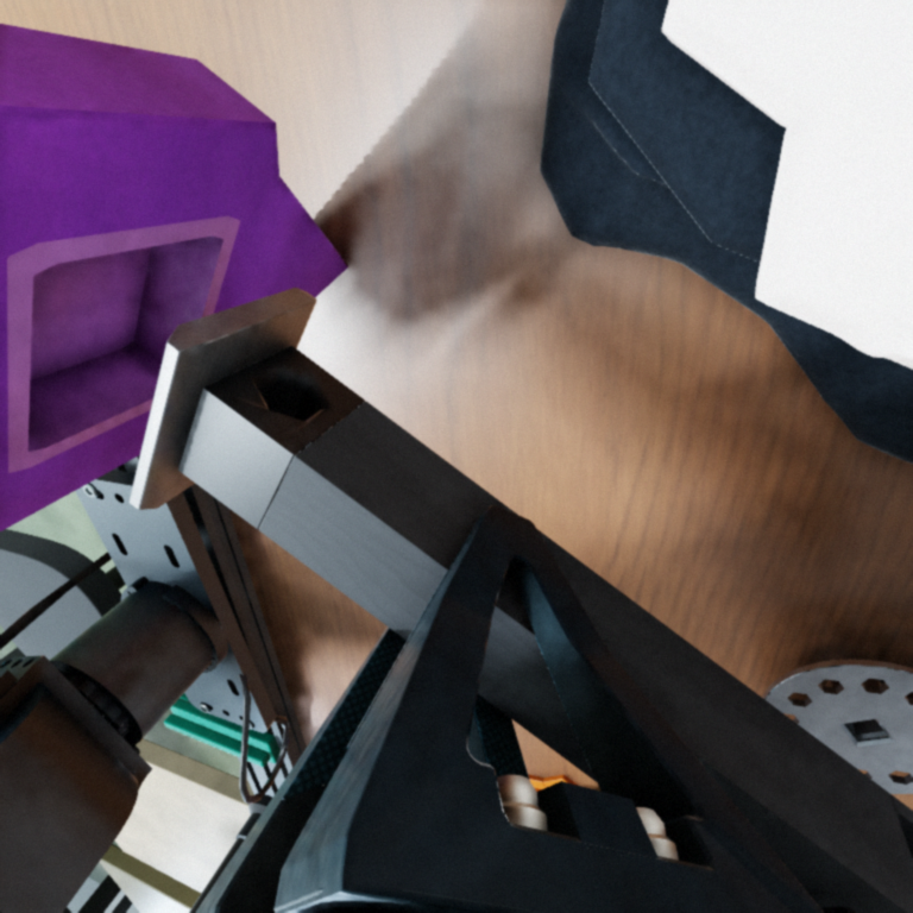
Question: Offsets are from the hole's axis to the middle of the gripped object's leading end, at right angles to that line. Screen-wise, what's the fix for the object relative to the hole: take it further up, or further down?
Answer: Take it further down on the screen.
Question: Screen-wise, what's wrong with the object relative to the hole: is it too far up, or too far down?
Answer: It's too far up on the screen.
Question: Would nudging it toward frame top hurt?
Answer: Yes
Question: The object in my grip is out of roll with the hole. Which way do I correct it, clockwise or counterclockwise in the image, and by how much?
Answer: Counterclockwise, by 2.1°.
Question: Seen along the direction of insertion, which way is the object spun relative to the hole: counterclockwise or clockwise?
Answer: It's spun clockwise.
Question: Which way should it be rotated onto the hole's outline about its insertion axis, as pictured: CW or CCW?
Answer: CCW
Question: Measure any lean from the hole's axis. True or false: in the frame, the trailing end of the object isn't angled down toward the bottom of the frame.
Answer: True
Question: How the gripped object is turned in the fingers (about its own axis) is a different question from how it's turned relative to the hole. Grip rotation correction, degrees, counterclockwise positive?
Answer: +2.1°
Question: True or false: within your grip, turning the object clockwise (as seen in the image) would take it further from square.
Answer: True
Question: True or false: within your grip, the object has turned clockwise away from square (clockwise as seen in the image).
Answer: True
